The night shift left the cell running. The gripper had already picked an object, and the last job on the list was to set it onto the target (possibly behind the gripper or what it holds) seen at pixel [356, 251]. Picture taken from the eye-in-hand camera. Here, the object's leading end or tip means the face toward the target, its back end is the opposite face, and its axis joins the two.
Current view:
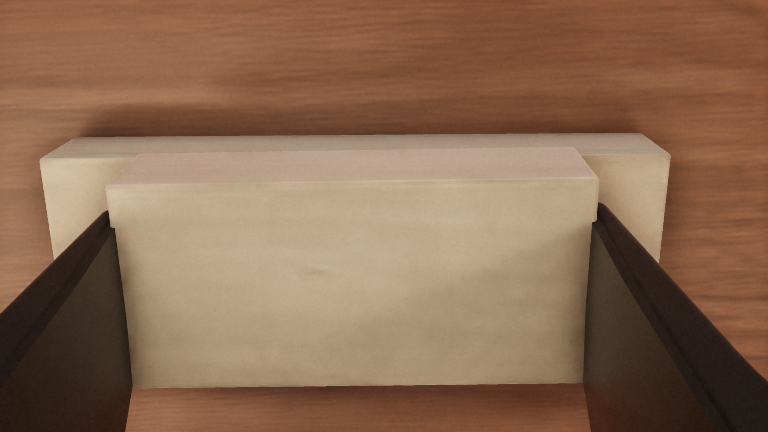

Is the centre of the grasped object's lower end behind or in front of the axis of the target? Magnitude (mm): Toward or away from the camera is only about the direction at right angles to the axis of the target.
2.0 mm in front

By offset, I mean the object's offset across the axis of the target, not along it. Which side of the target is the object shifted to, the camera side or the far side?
The camera side, 2.0 mm.

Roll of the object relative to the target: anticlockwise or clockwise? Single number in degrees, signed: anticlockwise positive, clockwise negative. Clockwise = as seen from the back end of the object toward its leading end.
0

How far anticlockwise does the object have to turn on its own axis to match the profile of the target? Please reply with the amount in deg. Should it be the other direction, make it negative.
0

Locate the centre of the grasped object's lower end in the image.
(358, 245)

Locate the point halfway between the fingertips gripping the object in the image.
(347, 219)

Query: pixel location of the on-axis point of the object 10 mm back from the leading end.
(355, 273)

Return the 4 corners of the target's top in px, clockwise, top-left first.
(35, 156), (674, 150), (653, 340), (63, 345)

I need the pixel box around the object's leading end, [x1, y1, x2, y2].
[136, 145, 574, 338]

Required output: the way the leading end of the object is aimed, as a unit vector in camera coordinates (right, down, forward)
[0.00, -0.33, 0.95]

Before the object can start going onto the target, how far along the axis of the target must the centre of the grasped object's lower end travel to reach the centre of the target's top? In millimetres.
2.7 mm

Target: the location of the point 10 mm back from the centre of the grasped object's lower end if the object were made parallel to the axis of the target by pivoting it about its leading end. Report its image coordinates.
(355, 272)

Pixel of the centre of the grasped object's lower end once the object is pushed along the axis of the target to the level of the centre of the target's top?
(358, 239)
